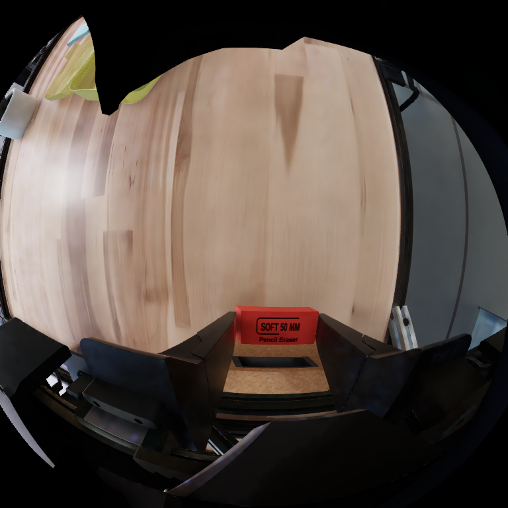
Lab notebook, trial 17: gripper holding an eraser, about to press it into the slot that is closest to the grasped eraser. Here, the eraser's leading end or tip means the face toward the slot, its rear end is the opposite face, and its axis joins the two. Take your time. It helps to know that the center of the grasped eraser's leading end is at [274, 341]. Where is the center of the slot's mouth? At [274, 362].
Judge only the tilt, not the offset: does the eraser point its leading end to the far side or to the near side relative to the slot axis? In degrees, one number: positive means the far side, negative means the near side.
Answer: 1.1
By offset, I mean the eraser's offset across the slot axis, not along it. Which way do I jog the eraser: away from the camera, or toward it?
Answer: away
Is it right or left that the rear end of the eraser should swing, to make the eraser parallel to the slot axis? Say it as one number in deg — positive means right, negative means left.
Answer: 0.1
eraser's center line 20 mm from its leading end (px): [276, 309]
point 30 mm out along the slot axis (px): [277, 321]
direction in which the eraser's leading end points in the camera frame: [-0.03, 0.99, 0.13]
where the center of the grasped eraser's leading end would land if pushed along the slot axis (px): [272, 370]
